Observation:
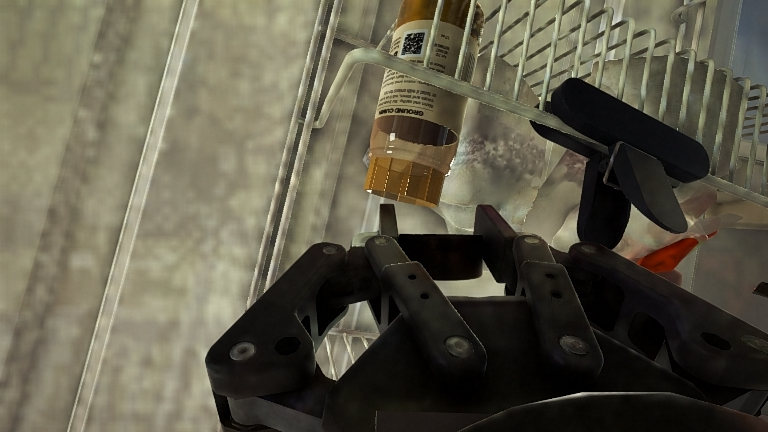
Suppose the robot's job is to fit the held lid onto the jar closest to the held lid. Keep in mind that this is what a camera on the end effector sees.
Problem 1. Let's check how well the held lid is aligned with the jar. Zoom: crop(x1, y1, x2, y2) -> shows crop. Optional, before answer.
crop(290, 100, 530, 340)
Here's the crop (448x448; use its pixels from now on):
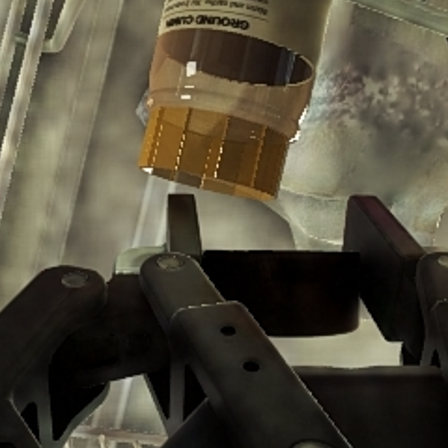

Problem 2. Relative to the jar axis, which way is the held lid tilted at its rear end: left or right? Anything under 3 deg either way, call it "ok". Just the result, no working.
right

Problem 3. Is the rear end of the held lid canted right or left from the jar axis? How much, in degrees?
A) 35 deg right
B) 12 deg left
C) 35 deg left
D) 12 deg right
D

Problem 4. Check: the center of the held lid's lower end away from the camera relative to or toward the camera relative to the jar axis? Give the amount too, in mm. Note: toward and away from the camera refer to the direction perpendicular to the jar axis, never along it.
Unclear from this view: somewhere between 18.0 mm toward and 0.0 mm. I'd look again from closer, or from another side.
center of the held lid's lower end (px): (272, 250)
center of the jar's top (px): (207, 184)
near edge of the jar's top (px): (204, 175)
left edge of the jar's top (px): (138, 169)
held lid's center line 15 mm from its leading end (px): (272, 308)
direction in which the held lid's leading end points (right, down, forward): [0.01, -1.00, 0.05]
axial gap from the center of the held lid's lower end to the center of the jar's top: 13.7 mm
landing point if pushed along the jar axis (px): (283, 199)
